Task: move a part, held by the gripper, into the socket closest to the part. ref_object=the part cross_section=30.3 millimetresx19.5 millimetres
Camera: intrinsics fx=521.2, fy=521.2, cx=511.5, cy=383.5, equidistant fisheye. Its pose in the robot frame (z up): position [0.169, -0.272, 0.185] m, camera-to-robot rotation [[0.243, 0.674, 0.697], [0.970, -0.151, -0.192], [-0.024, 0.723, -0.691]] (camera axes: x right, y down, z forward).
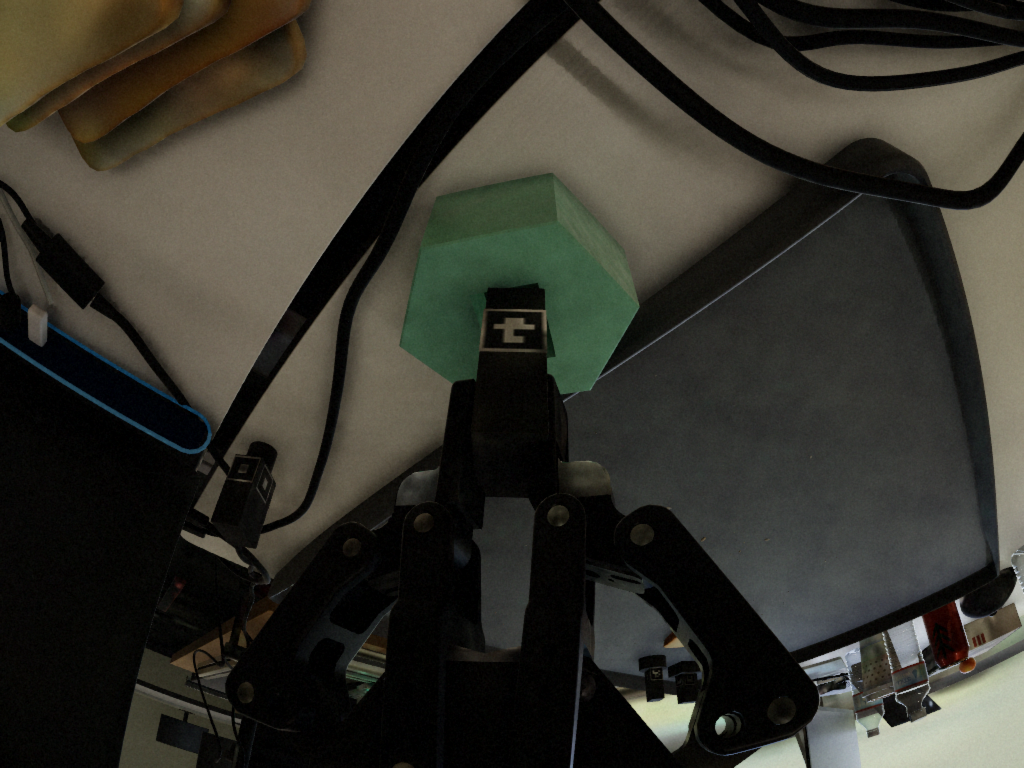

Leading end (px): (515, 310)
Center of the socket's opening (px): (514, 327)
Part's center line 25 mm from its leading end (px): (513, 358)
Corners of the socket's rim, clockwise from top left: (468, 294), (538, 282), (556, 356), (494, 366)
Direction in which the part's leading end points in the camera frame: [0.03, -0.72, 0.69]
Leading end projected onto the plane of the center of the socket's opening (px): (515, 309)
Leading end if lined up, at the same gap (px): (514, 328)
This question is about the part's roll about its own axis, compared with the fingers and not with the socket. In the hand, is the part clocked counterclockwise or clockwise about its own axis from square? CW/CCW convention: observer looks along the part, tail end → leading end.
Clockwise
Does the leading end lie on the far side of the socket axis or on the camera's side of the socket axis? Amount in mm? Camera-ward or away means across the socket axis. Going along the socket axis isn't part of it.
8 mm to the camera's side
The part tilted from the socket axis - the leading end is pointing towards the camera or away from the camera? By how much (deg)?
0 deg
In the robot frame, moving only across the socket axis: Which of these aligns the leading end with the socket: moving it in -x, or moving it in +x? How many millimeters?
8 mm +x
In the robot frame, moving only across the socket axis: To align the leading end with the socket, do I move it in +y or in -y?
-y
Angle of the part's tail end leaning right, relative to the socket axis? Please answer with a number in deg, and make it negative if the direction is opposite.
0
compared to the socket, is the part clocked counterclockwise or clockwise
clockwise
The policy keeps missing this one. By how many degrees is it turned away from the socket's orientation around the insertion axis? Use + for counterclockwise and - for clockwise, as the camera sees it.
-14°
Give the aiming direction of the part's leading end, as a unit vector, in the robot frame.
[0.01, 0.01, -1.00]
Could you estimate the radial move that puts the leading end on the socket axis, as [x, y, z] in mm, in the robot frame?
[7.9, -2.4, 0.0]
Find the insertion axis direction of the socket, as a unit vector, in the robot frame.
[0.00, 0.00, -1.00]
